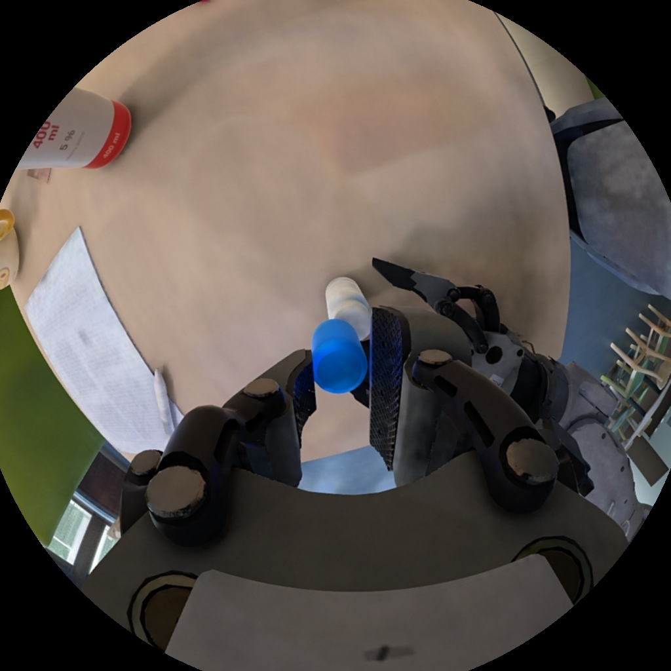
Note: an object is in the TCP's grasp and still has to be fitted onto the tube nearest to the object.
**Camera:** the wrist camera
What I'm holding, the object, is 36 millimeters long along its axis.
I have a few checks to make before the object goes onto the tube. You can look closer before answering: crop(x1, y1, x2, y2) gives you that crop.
crop(260, 270, 400, 410)
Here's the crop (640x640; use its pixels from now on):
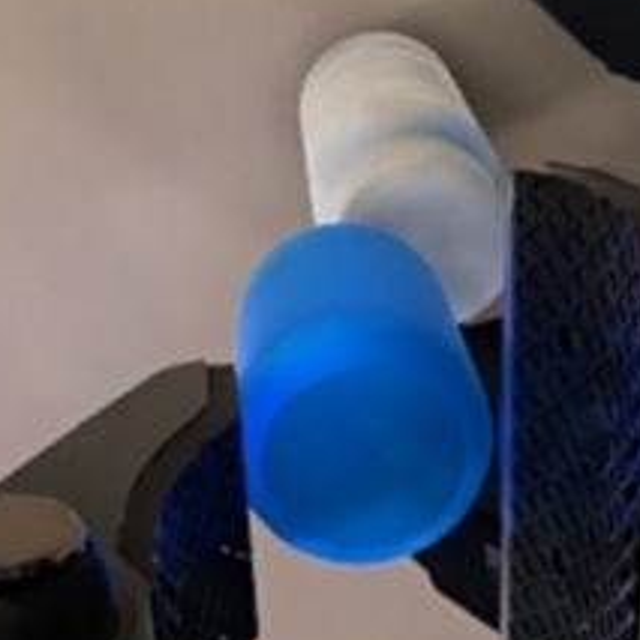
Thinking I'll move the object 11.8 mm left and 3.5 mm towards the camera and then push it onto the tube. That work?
Not yet. That move goes the wrong way. Tilt the object's tail end 8° away from the camera, pivoting on its leading end. Move the object 11.8 mm right and 3.5 mm towards the camera. Then slide it straight on.
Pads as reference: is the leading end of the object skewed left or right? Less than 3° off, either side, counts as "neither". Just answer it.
neither
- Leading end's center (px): (342, 323)
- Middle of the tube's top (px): (428, 255)
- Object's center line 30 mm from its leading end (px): (359, 433)
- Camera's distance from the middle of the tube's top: 13.6 cm
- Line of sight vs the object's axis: 20°
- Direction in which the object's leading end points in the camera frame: [-0.05, -0.32, 0.95]
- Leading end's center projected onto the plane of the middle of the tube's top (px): (339, 303)
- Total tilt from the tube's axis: 8°
